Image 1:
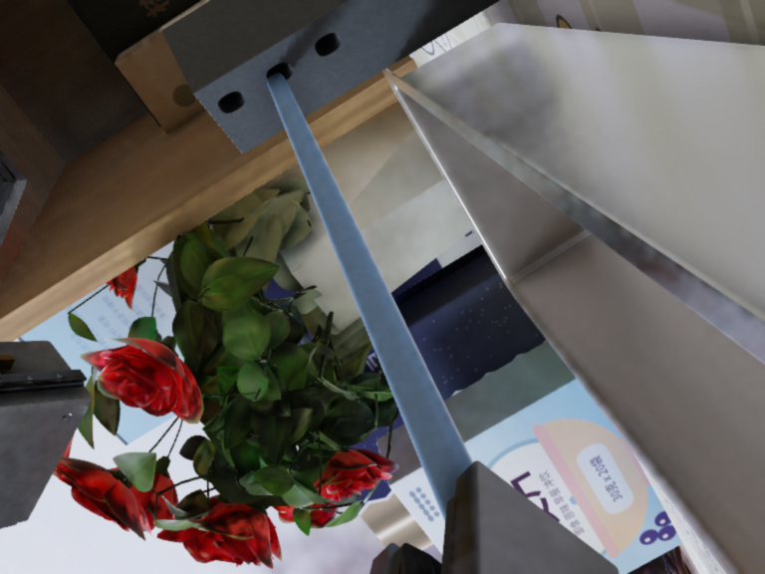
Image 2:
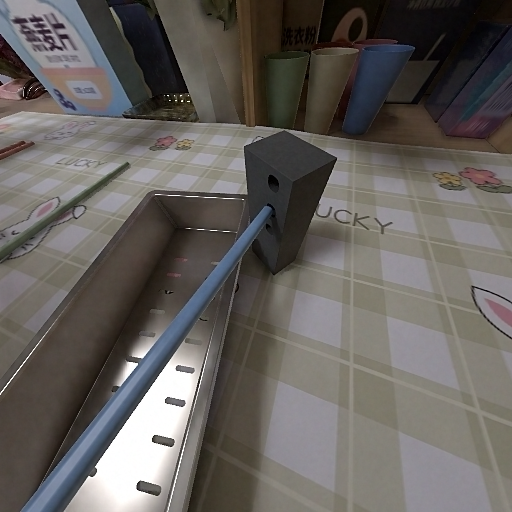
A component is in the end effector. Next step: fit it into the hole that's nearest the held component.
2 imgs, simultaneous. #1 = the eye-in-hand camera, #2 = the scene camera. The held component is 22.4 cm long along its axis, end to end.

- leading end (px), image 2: (269, 209)
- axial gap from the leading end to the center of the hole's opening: 1.6 mm

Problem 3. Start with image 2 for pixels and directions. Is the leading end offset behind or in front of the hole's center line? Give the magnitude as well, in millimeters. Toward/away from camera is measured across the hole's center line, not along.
in front, 1.5 mm
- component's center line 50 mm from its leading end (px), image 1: (317, 174)
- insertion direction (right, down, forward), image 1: [-0.44, -0.79, 0.42]
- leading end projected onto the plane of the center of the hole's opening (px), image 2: (271, 208)
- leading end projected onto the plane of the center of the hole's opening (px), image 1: (273, 76)
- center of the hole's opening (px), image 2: (271, 210)
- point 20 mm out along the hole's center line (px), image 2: (238, 229)
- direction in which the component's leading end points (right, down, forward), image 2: [0.50, -0.75, 0.44]
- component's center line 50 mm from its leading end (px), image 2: (204, 295)
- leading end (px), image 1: (276, 80)
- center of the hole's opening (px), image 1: (279, 73)

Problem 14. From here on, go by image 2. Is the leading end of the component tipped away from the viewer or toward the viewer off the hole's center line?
away

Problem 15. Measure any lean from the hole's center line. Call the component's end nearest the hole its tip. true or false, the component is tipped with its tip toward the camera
false

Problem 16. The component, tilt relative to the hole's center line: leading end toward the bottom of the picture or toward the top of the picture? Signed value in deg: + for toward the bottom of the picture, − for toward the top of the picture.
-17.3
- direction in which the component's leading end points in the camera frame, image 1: [-0.28, -0.60, 0.75]
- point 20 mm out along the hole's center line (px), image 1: (309, 126)
